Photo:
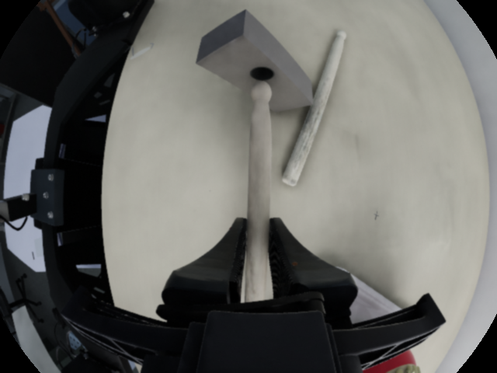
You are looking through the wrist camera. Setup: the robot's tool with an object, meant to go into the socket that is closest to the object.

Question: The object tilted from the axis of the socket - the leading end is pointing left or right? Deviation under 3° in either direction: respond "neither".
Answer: neither
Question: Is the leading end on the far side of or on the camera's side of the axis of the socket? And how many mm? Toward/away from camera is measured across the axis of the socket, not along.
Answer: 7.4 mm to the far side
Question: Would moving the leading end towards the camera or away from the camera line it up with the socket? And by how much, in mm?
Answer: 7.4 mm towards
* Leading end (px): (261, 81)
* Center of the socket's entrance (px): (262, 73)
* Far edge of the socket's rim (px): (262, 79)
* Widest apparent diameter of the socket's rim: 22 px
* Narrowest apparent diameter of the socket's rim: 12 px
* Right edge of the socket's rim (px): (273, 74)
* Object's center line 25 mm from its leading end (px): (260, 111)
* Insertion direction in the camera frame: [0.04, -1.00, 0.04]
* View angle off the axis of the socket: 53.8°
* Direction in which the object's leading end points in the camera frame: [0.03, -1.00, 0.04]
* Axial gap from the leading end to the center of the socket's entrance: 2.2 mm
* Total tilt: 0.9°
